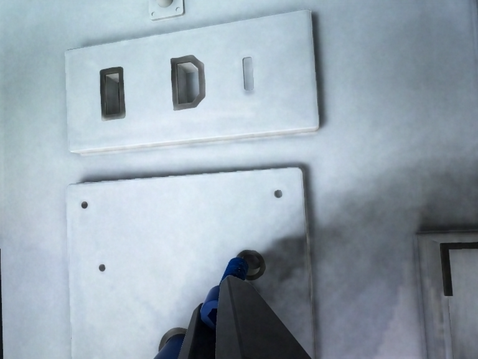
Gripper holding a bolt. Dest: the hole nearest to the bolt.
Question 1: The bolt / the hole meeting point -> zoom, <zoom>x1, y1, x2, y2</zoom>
<zoom>190, 220, 290, 320</zoom>
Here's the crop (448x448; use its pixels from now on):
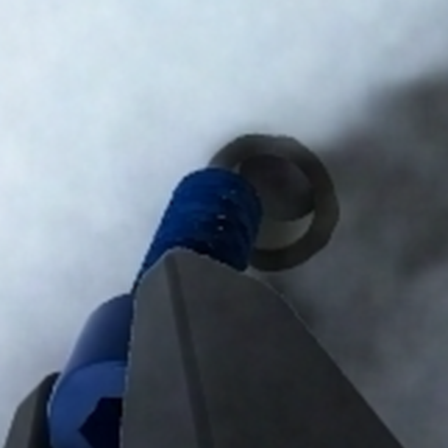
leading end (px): (218, 204)
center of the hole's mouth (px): (267, 202)
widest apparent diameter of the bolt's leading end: 92 px
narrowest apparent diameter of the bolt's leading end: 76 px
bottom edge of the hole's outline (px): (267, 250)
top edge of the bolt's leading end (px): (214, 164)
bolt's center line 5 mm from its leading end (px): (206, 237)
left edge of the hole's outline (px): (221, 200)
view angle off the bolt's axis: 36°
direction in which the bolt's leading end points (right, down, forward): [0.21, -0.30, 0.93]
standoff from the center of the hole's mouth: 4.1 mm
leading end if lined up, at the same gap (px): (261, 214)
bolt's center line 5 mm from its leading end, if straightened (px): (207, 219)
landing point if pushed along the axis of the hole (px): (226, 193)
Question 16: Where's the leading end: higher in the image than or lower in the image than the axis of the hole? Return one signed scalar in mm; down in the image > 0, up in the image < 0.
-0.6
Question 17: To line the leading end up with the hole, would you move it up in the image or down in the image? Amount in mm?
down, 0.6 mm
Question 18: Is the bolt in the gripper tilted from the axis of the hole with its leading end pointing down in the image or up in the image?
up
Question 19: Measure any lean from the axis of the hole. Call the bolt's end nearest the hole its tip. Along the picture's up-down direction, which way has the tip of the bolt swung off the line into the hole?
Upward
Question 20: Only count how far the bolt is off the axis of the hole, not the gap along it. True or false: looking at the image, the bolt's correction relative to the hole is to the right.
True
